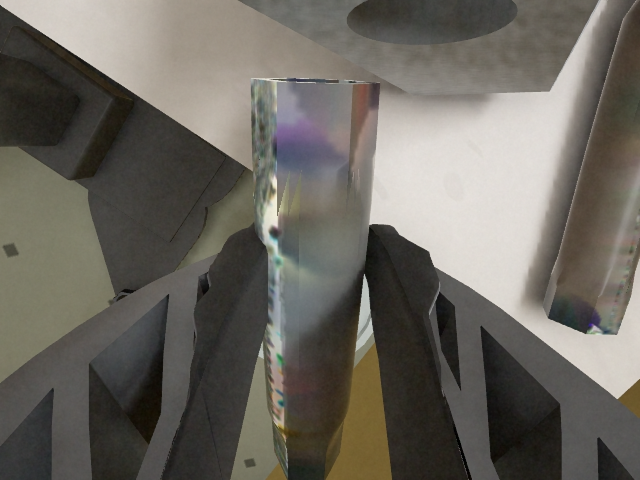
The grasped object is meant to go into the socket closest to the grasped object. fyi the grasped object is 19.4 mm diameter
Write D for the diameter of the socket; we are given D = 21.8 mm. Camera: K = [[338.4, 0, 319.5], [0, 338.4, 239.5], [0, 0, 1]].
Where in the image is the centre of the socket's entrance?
[426, 22]
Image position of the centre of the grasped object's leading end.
[315, 80]
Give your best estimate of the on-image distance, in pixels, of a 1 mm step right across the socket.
7.6
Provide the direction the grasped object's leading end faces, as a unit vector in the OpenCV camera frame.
[0.03, -0.89, -0.46]
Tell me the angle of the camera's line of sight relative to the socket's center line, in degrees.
73°
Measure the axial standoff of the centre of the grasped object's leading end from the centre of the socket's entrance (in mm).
8 mm
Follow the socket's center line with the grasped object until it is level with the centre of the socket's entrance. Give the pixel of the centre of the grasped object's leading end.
[317, 16]
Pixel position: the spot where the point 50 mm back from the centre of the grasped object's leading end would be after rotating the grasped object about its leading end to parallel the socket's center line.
[305, 381]
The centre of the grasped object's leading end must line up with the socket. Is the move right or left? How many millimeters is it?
Right, 15 mm
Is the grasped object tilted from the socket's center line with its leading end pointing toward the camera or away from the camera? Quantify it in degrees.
Toward, 12°
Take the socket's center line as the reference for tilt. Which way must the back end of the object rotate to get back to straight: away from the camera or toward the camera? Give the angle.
Toward the camera, 12°
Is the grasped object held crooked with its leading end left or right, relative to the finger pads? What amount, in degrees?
Left, 1°
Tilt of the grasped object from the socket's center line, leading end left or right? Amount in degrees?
Right, 1°
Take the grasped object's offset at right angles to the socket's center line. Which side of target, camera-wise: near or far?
Near.
